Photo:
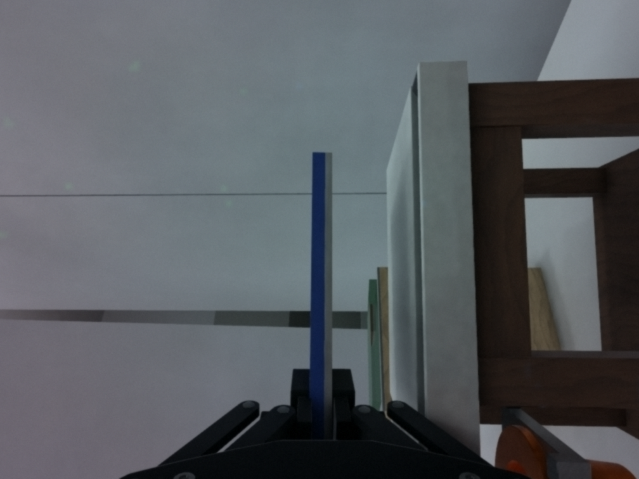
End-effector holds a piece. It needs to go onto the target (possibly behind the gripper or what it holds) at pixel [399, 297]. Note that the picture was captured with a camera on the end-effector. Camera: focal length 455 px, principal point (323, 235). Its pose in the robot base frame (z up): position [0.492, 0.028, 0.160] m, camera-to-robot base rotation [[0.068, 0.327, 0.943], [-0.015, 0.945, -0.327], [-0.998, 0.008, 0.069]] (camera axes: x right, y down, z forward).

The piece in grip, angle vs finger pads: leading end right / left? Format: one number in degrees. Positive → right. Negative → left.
90
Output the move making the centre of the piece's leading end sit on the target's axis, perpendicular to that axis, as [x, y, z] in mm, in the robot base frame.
[4.4, -7.3, 0.0]
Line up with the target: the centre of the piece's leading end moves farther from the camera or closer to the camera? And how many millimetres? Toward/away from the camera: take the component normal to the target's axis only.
Hard to tell from this view: somewhere between 5.0 mm closer and 14.0 mm farther. I'd look again from closer, or from another side.
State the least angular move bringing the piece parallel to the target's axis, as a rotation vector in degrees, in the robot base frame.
[1, 6, 0]
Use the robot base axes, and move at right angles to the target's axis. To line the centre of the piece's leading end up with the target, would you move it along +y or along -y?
-y
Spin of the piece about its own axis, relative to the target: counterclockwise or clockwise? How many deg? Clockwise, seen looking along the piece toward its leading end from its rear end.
counterclockwise, 10 deg
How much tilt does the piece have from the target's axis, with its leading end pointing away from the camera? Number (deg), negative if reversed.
6
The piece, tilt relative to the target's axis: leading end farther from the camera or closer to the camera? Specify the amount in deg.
farther, 6 deg
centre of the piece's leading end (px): (327, 312)
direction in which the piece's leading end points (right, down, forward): [1.00, 0.01, 0.03]
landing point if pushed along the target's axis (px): (401, 313)
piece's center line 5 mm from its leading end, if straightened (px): (315, 312)
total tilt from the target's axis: 6 deg
